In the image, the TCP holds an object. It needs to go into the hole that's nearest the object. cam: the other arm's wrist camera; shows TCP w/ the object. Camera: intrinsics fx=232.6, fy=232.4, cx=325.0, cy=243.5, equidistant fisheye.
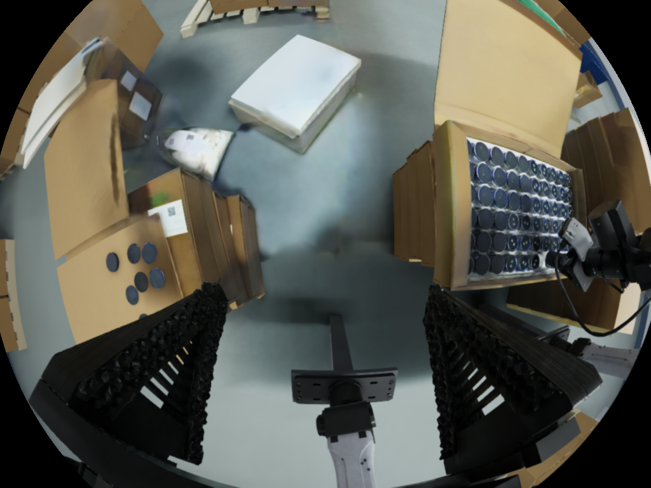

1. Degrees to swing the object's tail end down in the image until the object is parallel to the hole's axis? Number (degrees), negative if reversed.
-6
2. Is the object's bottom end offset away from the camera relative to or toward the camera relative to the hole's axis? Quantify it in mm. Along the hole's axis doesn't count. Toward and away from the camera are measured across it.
Unclear from this view: probably between 7 mm away and 27 mm away. I'd look again from closer, or from another side.
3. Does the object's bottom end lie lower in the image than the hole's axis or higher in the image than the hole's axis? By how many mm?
Unclear from this view: probably between 14 mm higher and 3 mm higher. A closer look or another angle would help.
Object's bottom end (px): (549, 257)
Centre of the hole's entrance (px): (539, 261)
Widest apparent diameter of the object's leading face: 16 px
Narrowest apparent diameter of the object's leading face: 8 px
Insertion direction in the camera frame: [-0.01, -0.07, 1.00]
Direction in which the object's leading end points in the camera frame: [0.02, -0.17, 0.99]
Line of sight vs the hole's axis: 54 deg
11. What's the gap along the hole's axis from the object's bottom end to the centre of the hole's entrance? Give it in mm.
Unclear at this size: probably 0 to 63 mm. A closer look would settle it.
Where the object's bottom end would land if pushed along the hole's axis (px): (542, 256)
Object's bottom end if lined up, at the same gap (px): (546, 262)
